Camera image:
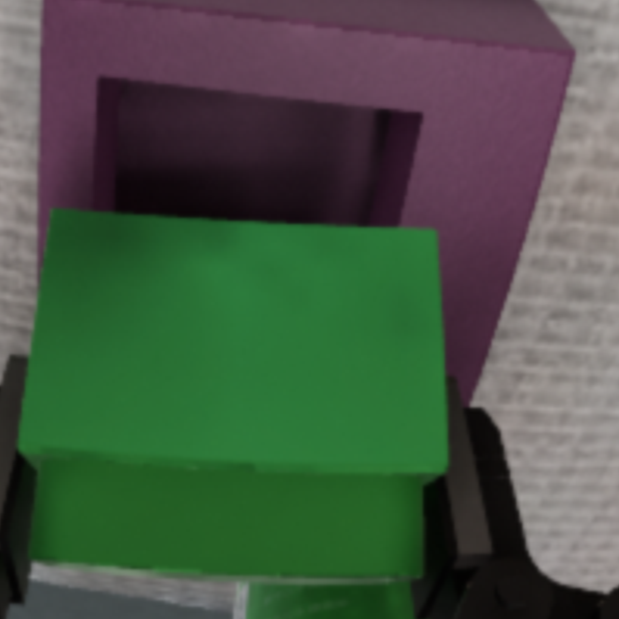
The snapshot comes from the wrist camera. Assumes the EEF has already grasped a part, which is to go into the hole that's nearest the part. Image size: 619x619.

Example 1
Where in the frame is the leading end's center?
(235, 287)
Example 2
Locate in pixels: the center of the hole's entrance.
(243, 228)
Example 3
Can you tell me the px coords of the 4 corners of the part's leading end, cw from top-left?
(50, 207), (437, 229), (370, 340), (85, 324)
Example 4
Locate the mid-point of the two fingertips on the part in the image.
(229, 411)
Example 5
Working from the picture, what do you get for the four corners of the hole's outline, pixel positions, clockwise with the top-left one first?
(97, 75), (423, 112), (368, 352), (87, 321)
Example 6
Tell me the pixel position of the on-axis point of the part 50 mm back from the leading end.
(221, 561)
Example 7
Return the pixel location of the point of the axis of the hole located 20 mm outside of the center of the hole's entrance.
(239, 286)
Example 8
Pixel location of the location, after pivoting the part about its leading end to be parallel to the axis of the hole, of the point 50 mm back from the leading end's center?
(217, 496)
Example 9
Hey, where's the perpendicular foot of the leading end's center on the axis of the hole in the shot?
(239, 288)
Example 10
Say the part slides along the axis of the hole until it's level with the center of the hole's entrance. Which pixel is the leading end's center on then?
(240, 227)
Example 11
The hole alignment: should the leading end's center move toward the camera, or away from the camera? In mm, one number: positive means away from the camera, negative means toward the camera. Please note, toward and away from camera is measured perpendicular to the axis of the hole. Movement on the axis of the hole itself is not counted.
0
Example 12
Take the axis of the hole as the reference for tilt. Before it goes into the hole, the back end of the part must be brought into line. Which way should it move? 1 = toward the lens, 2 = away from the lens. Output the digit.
1
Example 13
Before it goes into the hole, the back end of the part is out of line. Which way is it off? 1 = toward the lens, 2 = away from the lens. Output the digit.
2
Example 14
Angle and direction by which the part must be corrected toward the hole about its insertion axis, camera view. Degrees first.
2° clockwise
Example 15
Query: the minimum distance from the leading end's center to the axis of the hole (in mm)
1 mm
